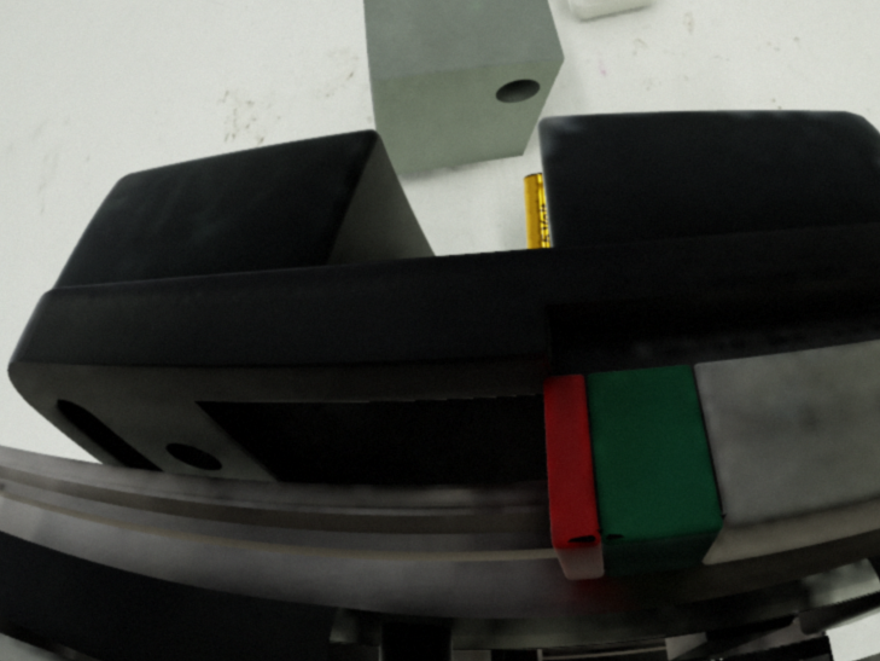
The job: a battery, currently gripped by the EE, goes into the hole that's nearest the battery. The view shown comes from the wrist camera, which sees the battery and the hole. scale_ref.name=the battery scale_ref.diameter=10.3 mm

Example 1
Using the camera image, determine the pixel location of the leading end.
x=541, y=176
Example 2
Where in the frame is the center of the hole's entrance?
x=517, y=91
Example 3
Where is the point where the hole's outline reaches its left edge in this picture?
x=495, y=97
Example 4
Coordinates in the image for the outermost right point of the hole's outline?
x=539, y=85
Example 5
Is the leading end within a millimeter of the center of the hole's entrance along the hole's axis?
No
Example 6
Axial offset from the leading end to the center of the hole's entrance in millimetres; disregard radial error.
26.3 mm
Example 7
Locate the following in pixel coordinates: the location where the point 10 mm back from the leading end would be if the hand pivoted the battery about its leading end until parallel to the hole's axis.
x=550, y=210
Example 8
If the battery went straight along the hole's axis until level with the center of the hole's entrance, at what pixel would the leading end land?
x=520, y=94
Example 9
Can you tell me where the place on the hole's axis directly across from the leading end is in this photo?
x=538, y=174
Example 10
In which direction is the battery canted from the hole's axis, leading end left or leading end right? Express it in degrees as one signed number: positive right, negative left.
10.9
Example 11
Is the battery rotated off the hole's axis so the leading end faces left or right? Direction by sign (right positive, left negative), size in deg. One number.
10.9
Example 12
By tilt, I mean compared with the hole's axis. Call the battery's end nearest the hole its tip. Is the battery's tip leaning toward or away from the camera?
It's leaning toward the camera.
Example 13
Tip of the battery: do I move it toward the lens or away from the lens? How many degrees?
Away from the lens, 5.5°
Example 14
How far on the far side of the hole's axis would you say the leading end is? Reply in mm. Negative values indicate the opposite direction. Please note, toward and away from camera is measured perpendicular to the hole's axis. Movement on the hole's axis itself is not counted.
2.4
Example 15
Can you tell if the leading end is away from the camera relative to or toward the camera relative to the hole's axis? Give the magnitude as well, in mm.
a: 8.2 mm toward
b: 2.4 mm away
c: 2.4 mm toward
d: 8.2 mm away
b
